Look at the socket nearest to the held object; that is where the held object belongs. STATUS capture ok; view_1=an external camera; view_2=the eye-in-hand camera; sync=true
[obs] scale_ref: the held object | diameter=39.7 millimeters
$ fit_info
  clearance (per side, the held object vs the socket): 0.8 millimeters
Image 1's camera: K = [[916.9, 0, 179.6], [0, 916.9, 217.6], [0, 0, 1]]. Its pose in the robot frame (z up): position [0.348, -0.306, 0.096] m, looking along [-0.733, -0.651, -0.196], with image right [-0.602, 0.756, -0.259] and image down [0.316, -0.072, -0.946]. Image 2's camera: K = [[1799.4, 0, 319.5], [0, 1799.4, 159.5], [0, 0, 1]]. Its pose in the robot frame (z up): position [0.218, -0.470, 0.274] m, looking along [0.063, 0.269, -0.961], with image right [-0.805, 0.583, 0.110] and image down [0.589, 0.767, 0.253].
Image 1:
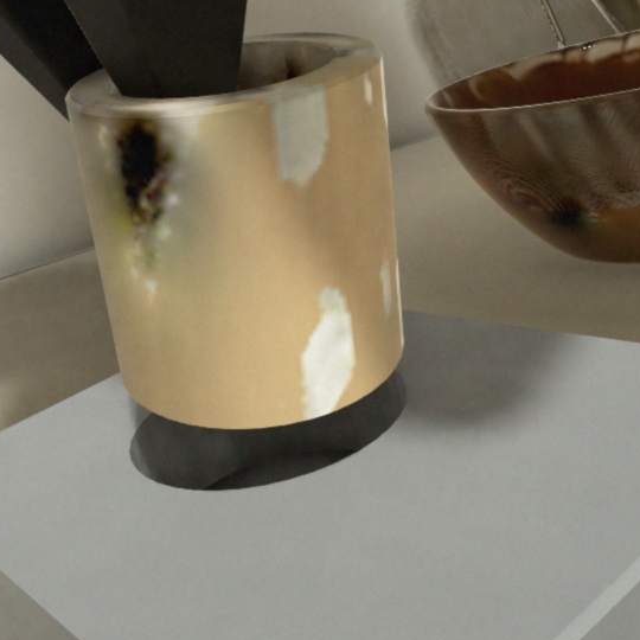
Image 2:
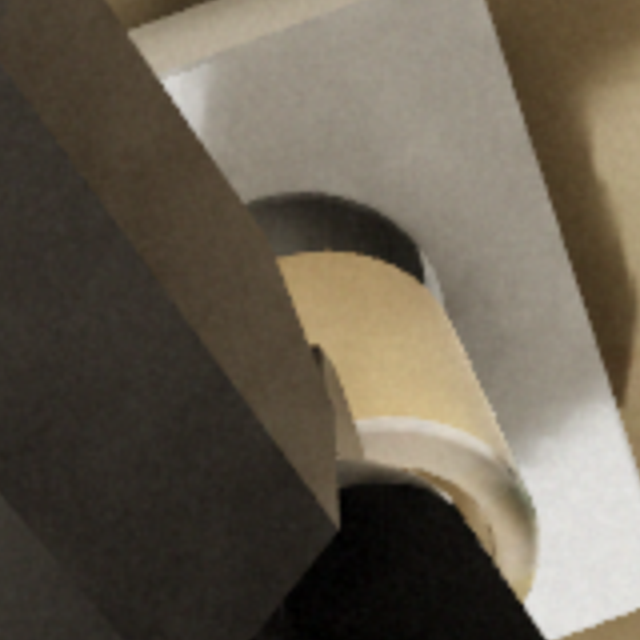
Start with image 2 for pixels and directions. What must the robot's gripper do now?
Swing the held object's rear end 11 degrees toward the viewer, pivoting on its leading end. Move the held object 2.9 mm toward the viewer. Then guide it straight in.
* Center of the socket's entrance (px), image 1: [265, 413]
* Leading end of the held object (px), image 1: [259, 346]
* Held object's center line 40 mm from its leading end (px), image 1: [220, 69]
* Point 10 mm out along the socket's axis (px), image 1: [248, 350]
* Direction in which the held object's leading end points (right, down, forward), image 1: [0.15, 0.92, 0.35]
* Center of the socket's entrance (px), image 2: [299, 335]
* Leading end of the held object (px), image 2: [314, 383]
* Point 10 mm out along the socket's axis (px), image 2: [306, 360]
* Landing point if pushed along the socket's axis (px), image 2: [305, 353]
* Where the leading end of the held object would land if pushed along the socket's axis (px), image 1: [277, 417]
